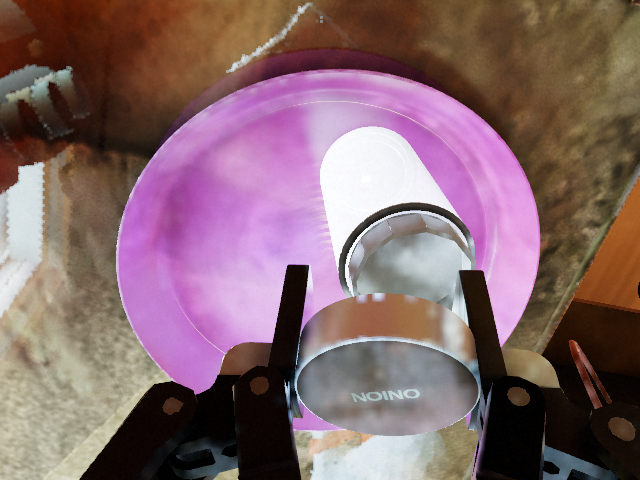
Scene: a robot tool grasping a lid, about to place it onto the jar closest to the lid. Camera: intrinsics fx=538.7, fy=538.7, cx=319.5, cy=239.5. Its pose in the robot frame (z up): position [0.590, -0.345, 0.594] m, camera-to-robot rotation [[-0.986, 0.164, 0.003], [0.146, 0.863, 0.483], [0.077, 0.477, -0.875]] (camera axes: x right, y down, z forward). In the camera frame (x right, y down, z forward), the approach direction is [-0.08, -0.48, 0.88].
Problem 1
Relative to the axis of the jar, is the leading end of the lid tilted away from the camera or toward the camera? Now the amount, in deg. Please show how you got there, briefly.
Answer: Leading end at (385, 349)
10 mm back along its center line: (385, 384)
If it were straight, that would be at (393, 377)
The difference has a component of 6.2 px away from the camera
At about 3.15 px/mm, that's 6.2 / 3.15 = 2.0 mm
Its back end leans asin(2.0 / 10) = 12° that way, so its leading end points toward the camera
Final answer: 12 deg toward

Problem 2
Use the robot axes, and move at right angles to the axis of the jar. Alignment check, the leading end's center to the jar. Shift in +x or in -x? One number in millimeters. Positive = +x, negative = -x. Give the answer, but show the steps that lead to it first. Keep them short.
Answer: Move right ≈ 13.0 mm, along [-0.98, -0.19, 0.00]
Move away from the camera ≈ 3.4 mm, along [-0.19, 0.98, 0.00]
x: 13.0 × -0.98 + 3.4 × -0.19 = -13.4 mm
Final answer: -13.4

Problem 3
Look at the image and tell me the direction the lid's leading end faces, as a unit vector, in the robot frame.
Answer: [-0.20, -0.24, -0.95]

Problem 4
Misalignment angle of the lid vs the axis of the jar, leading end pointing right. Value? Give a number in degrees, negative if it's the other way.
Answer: +14

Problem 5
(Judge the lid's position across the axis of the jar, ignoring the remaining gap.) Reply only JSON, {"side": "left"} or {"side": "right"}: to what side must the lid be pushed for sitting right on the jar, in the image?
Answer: {"side": "right"}

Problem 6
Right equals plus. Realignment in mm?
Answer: 13.0 mm

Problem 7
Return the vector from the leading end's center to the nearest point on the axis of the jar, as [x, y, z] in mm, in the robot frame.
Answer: [-13.4, 0.8, 0.0]

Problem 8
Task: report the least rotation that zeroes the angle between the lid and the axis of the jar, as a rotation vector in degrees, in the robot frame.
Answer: [14, -12, 0]
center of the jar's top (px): (414, 284)
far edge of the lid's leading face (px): (407, 393)
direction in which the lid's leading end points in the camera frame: [0.09, -0.69, 0.72]
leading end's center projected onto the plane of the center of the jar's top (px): (369, 289)
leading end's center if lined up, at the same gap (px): (438, 342)
